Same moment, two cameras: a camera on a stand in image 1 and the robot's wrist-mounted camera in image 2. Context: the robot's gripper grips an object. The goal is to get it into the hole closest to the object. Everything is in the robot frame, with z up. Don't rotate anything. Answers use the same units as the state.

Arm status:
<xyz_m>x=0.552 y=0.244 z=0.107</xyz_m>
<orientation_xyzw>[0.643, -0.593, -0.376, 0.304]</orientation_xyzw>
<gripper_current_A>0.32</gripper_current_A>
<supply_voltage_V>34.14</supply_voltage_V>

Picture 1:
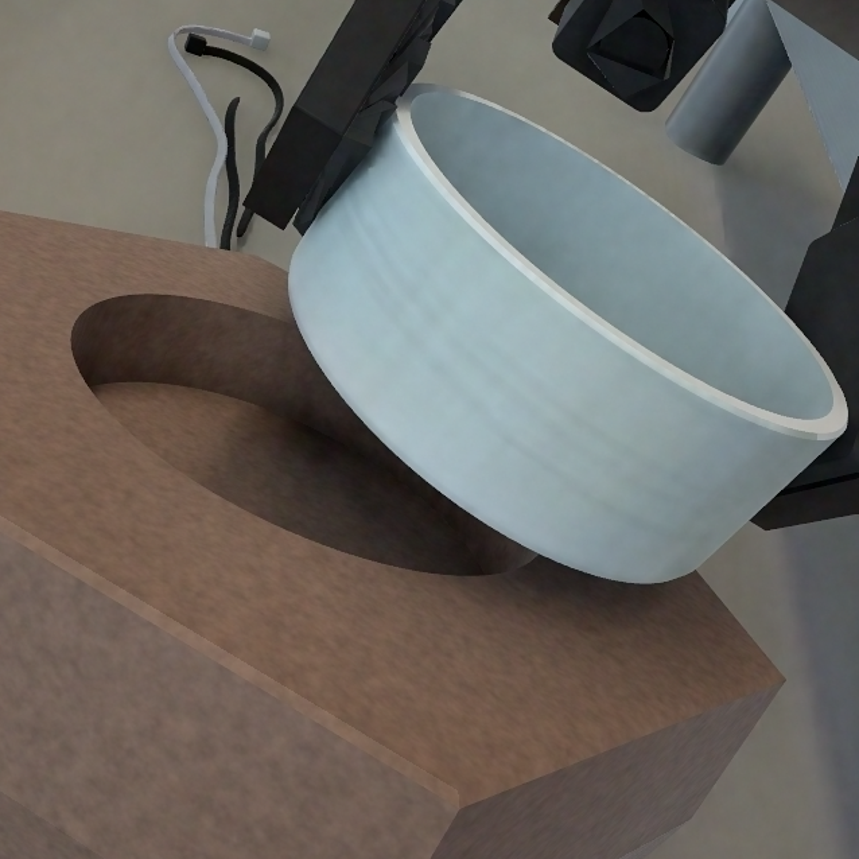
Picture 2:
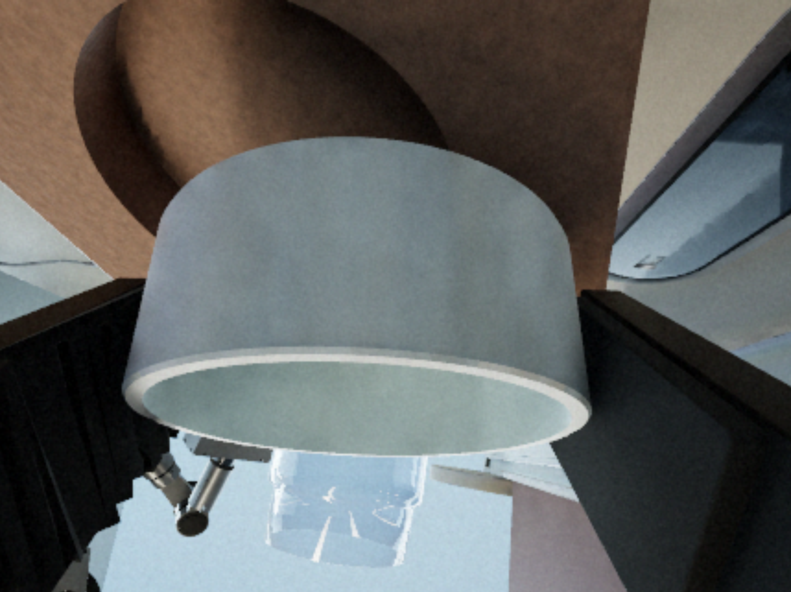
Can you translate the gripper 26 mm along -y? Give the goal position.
x=0.552 y=0.218 z=0.107
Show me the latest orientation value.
[0.643, -0.593, -0.376, 0.304]
